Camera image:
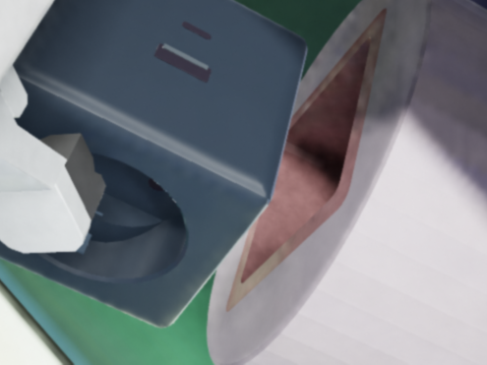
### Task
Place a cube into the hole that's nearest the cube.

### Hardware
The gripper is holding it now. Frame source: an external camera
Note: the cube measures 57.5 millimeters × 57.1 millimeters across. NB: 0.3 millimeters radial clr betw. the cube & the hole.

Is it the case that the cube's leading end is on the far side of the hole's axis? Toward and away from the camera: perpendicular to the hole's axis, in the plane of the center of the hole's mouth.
no
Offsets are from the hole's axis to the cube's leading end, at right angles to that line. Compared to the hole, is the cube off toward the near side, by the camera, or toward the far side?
Toward the near side, 32 mm.
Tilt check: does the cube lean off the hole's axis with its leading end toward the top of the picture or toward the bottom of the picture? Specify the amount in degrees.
0 deg
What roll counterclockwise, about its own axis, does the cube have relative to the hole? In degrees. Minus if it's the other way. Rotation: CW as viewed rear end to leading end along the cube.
+8
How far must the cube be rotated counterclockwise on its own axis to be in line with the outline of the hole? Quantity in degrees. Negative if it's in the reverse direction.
-8
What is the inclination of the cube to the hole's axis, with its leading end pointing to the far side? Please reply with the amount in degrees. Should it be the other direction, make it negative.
-1
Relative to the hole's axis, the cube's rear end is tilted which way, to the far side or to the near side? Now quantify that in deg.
far side, 1 deg
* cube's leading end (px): (244,186)
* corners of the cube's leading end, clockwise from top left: (313,44), (277,203), (172,332), (220,174)
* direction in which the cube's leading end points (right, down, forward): [0.87, 0.45, 0.21]
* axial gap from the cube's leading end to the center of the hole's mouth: 19 mm
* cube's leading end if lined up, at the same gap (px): (246,130)
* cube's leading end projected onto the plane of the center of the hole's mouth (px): (312,219)
